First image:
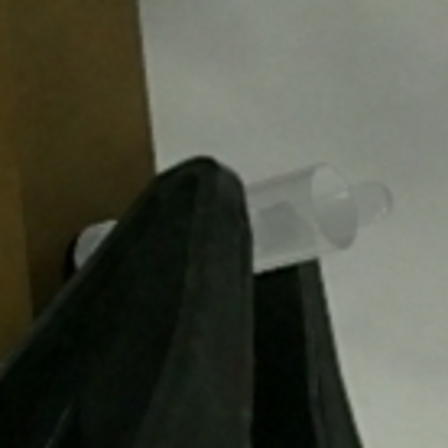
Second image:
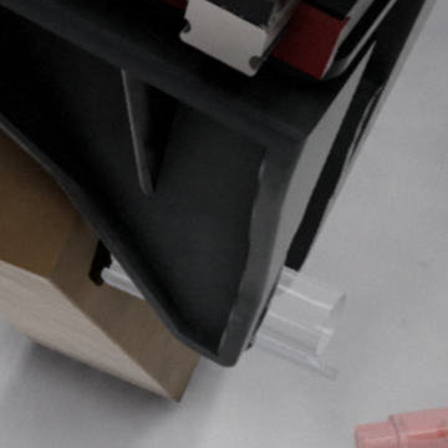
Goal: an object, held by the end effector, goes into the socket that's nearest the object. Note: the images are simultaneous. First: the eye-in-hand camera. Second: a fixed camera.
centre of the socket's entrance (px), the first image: (107, 277)
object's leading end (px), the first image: (110, 264)
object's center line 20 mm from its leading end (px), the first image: (218, 238)
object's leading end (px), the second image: (122, 241)
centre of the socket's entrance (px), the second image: (115, 236)
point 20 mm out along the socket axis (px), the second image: (217, 274)
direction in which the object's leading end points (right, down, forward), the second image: [-0.85, -0.40, 0.36]
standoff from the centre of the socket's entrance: 1 mm
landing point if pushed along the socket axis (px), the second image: (118, 240)
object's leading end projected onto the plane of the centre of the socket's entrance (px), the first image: (106, 264)

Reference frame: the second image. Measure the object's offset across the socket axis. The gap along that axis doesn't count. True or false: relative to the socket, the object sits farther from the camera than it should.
True

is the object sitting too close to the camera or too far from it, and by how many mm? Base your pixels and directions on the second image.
too far from the camera, 2 mm

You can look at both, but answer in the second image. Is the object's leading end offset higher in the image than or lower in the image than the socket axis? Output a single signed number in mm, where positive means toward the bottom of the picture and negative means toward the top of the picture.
0

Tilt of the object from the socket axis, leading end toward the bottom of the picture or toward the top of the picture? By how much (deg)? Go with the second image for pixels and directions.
4 degrees up

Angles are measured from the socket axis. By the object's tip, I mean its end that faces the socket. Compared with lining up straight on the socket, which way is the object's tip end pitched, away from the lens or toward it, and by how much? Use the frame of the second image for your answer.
Toward the lens, 3°

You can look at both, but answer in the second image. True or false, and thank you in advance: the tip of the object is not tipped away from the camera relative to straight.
True
